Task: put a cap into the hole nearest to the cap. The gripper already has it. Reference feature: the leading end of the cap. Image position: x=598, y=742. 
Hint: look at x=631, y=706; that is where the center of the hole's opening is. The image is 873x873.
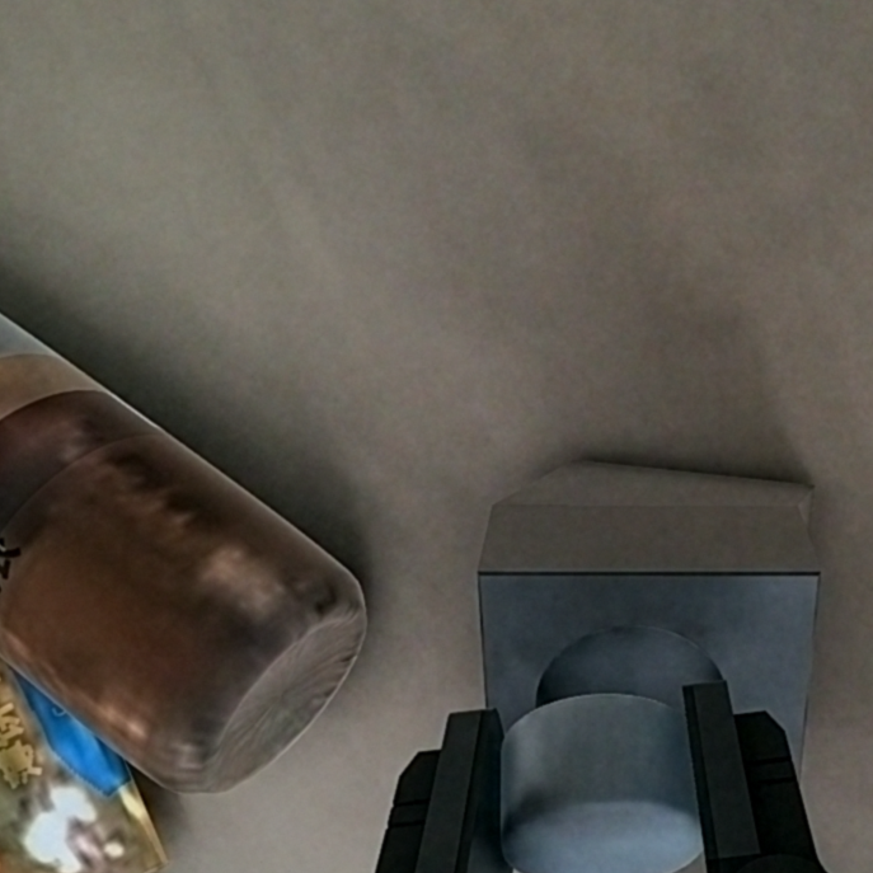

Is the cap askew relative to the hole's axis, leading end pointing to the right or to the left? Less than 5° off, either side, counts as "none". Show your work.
Leading end at x=598, y=742
10 mm back along its center line: x=602, y=803
If it were straight, that would be at x=598, y=786
The difference has a component of 4.3 px to the right
At about 6.91 px/mm, that's 4.3 / 6.91 = 0.6 mm
Its back end leans asin(0.6 / 10) = 3° that way, so its leading end points to the left
Final answer: none
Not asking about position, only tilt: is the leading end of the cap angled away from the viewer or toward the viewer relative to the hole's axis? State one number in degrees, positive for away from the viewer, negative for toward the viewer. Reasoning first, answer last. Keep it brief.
If it were straight, the cap would be seen about 38° from end-on
It's seen about 61° from end-on
Its back end leans 61 - 38 = 23° away from the viewer, so its leading end points toward the viewer
Final answer: -23
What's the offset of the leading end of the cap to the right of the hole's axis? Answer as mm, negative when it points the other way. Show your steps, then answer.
Leading end at x=598, y=742, hole at x=631, y=706
Gap along the axis ≈ 21.8 mm
Pushed straight in, it lands at x=600, y=661
Its miss has a component of 31.1 px to the left
Scale that way ≈ 5.81 px/mm
Offset = 31.1 / 5.81 = 5.4 mm
Final answer: -5.4
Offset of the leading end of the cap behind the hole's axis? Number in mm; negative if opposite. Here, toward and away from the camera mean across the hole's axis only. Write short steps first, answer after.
Leading end at x=598, y=742, hole at x=631, y=706
Gap along the axis ≈ 21.8 mm
Pushed straight in, it lands at x=600, y=661
Its miss has a component of 45.8 px toward the viewer
Scale that way ≈ 4.8 px/mm
Offset = 45.8 / 4.8 = 9.5 mm
Final answer: -9.5
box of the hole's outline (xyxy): [535, 625, 727, 782]
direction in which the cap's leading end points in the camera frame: [-0.07, -0.76, 0.64]
